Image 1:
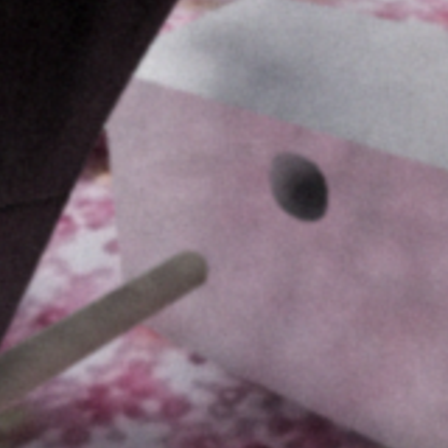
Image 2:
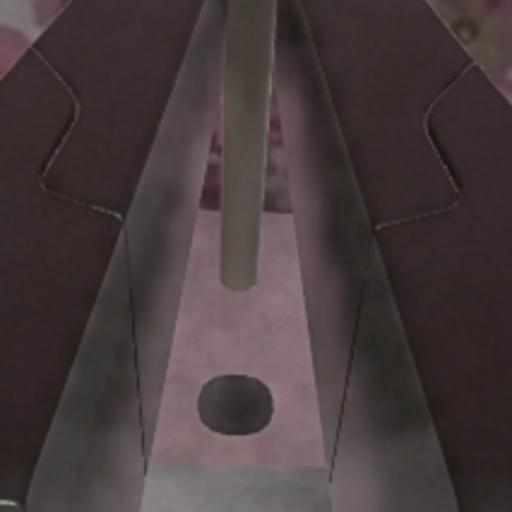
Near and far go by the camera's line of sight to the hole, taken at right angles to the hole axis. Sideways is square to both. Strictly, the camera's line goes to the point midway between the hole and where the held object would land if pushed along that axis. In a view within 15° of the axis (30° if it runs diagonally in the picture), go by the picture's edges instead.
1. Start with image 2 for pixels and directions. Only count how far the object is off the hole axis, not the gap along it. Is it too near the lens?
No
